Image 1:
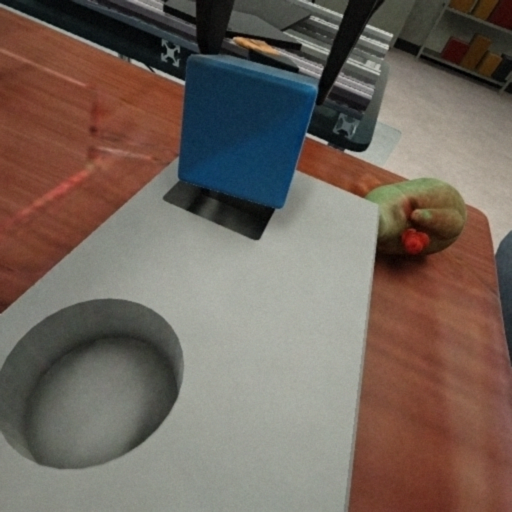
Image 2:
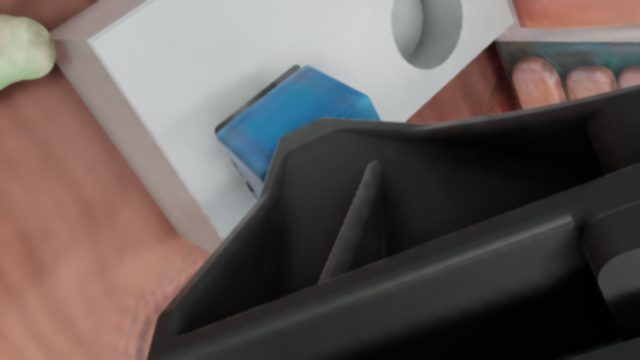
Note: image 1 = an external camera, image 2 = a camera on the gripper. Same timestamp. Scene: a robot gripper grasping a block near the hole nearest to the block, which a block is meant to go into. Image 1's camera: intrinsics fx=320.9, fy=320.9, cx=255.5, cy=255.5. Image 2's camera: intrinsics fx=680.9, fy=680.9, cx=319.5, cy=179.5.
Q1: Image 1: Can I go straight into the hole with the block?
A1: No. Swing the block's rear end 3° to the right and 13° nearer to the camera, pivoting on its leading end. Turn it 5° clockwise, as seen from its rear end. Shift the block 3 mm to the left and 1 mm nearer to the camera. Then guide it straight in.
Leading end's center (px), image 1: (241, 178)
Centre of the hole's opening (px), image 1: (229, 192)
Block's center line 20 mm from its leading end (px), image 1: (254, 112)
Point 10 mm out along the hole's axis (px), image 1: (235, 166)
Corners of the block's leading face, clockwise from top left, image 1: (175, 181), (210, 153), (293, 176), (282, 212)
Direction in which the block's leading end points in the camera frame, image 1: [-0.21, 0.81, 0.55]
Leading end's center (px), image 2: (287, 140)
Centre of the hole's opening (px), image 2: (283, 141)
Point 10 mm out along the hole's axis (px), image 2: (303, 146)
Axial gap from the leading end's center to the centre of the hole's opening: 6 mm
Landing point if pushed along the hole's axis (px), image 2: (275, 137)
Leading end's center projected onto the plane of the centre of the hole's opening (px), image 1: (237, 193)
